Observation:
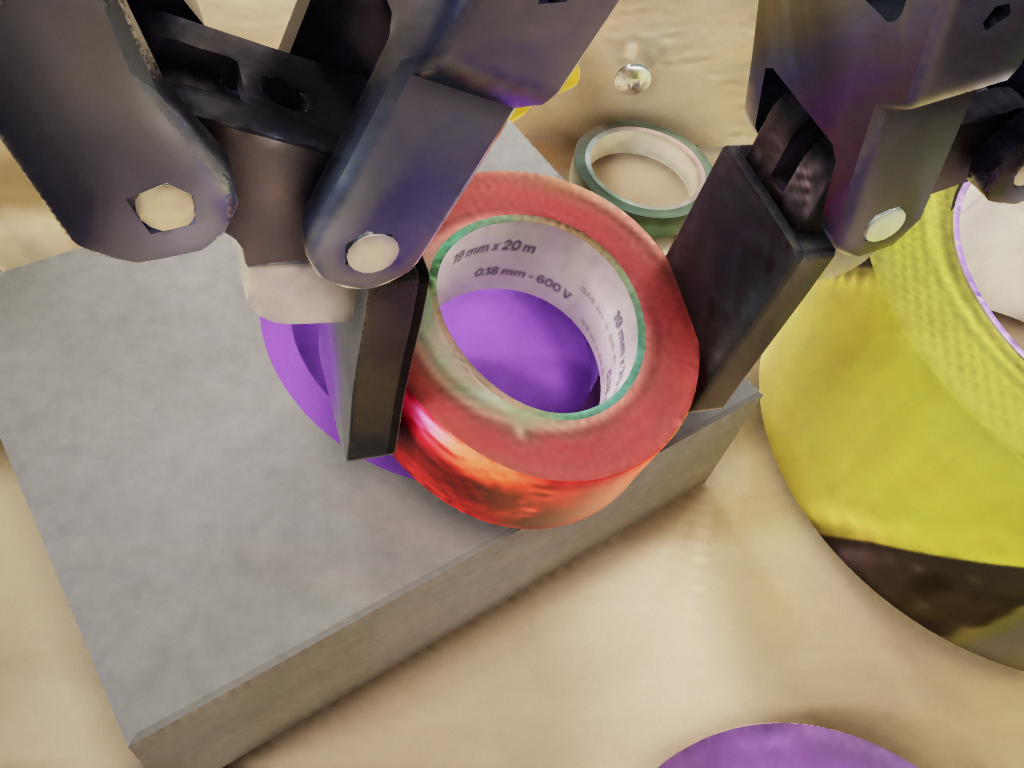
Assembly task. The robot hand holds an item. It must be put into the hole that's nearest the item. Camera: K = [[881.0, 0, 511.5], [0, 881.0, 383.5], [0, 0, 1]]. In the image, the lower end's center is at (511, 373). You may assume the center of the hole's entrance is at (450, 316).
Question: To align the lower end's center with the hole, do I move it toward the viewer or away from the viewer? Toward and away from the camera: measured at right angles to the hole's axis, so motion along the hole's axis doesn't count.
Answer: away
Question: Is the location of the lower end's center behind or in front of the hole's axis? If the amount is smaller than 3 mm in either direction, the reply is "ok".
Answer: in front
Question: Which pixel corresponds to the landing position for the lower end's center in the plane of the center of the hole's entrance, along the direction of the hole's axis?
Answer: (506, 392)
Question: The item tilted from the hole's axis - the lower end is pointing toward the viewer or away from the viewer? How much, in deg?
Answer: away, 6°
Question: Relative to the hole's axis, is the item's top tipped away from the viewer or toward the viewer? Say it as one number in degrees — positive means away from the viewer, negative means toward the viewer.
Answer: -6
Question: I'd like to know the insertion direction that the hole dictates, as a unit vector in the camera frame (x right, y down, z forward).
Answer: [-0.15, 0.58, 0.80]
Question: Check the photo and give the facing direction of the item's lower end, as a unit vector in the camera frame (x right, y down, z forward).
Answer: [-0.26, 0.46, 0.85]
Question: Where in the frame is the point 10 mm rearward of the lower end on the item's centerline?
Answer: (528, 342)
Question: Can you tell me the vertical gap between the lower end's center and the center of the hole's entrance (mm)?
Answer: 5.3 mm
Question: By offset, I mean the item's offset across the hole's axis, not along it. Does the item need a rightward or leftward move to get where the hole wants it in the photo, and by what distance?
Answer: Leftward, 11.7 mm
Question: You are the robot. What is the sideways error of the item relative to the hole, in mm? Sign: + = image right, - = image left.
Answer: +11.7 mm
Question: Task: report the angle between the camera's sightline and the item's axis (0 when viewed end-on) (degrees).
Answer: 32°
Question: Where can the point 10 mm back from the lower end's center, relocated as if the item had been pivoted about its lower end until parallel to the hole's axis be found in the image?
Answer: (520, 334)
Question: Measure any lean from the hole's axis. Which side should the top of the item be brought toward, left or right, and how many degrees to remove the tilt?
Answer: Left, 8°
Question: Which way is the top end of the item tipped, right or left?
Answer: It's tipped right.
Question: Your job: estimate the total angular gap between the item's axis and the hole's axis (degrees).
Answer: 10°
